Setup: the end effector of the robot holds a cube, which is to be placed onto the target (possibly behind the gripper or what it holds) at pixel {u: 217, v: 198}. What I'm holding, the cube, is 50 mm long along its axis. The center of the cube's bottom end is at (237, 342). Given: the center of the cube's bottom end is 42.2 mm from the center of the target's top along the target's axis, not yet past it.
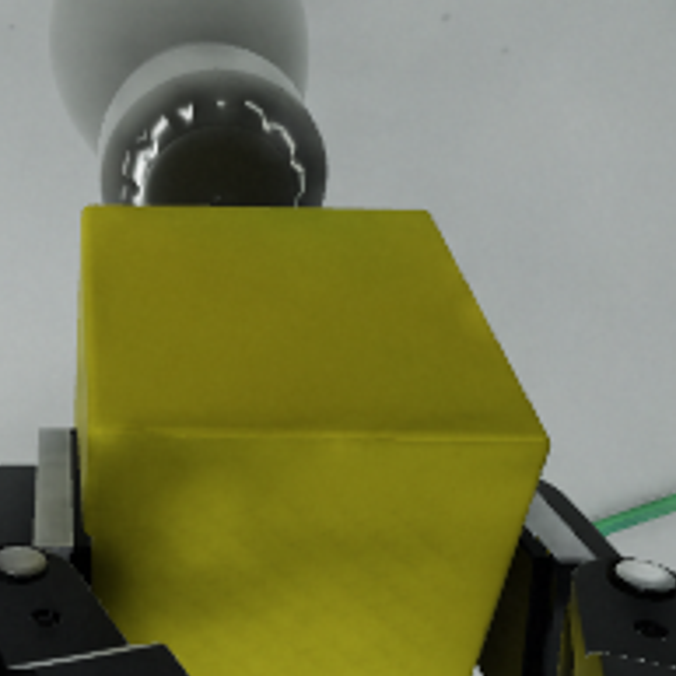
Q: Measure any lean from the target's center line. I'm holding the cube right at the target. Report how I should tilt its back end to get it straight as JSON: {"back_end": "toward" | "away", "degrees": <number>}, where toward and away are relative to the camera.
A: {"back_end": "toward", "degrees": 7}
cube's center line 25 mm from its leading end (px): (261, 452)
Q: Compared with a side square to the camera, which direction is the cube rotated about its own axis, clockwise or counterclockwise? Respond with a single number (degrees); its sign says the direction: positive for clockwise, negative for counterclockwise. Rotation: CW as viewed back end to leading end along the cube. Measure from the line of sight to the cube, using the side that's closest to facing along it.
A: +15
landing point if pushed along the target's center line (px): (211, 232)
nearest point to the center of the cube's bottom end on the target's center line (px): (245, 303)
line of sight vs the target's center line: 23 degrees
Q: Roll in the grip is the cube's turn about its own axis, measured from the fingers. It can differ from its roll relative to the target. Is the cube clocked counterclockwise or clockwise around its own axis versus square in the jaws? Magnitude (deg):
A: 1 degree clockwise
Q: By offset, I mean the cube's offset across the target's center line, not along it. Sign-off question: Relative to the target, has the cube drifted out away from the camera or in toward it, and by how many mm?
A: Out away from the camera, 6.2 mm
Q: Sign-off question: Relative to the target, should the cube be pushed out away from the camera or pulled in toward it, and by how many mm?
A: In toward the camera, 6.2 mm
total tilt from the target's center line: 7 degrees
